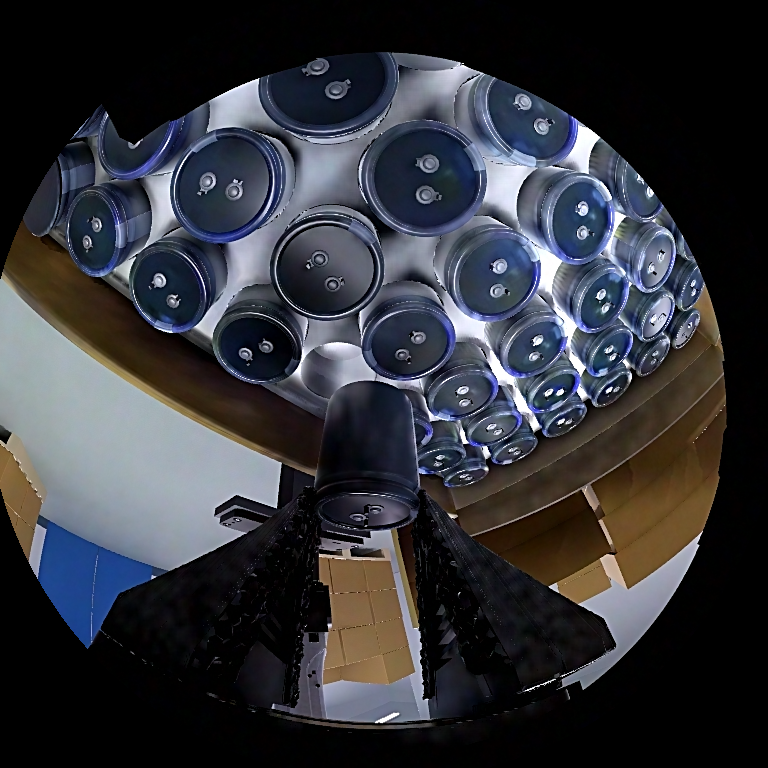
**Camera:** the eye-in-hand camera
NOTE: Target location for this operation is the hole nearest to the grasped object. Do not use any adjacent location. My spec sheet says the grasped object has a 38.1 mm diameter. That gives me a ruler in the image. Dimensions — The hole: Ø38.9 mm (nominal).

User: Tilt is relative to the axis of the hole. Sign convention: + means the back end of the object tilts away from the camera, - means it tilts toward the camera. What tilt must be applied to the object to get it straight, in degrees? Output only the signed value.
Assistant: +3.2
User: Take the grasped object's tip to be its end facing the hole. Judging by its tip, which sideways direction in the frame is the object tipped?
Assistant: Right
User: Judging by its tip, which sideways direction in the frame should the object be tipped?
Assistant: Left
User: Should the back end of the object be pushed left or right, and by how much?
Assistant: Right, 5.4°
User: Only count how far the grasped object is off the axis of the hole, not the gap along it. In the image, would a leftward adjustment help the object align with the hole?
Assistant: Yes
